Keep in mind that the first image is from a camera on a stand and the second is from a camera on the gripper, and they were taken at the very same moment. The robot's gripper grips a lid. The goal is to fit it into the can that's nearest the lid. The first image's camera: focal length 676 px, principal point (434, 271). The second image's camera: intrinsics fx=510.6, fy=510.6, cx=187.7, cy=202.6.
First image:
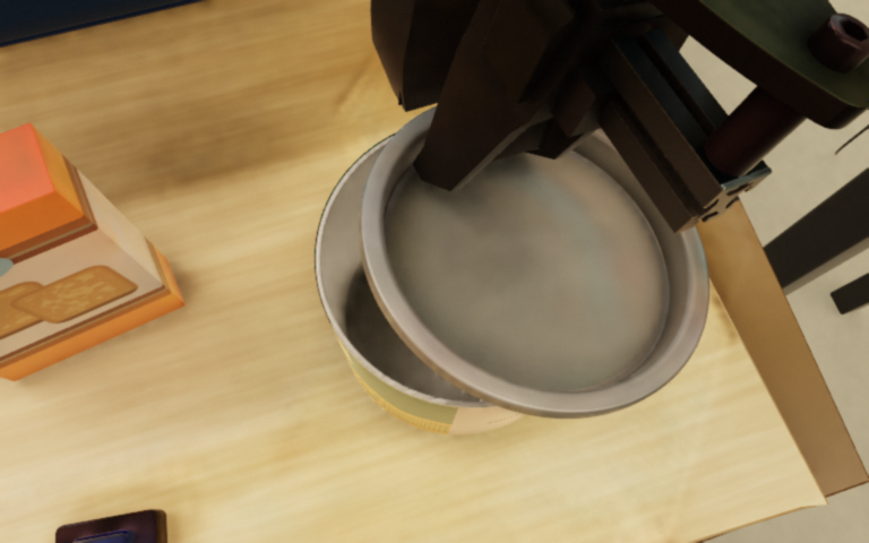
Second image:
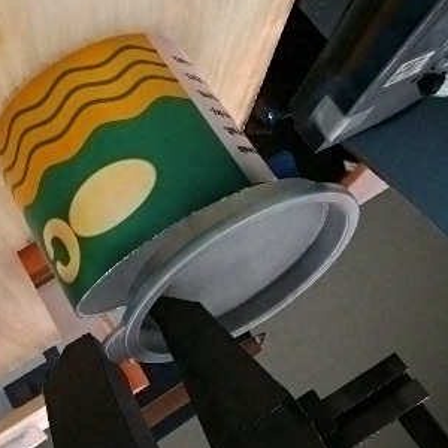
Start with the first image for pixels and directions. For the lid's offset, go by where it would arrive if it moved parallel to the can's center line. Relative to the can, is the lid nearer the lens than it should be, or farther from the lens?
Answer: Nearer

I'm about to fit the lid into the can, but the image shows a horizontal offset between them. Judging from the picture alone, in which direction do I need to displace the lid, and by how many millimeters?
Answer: Left, 11.1 mm.

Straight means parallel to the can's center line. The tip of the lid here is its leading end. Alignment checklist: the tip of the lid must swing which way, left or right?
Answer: right

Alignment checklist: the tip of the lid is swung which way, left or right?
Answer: left

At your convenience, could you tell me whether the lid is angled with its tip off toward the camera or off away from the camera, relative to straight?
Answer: Toward

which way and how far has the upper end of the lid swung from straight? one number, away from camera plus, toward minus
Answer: +12°

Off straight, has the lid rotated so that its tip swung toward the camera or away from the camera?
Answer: Toward the camera
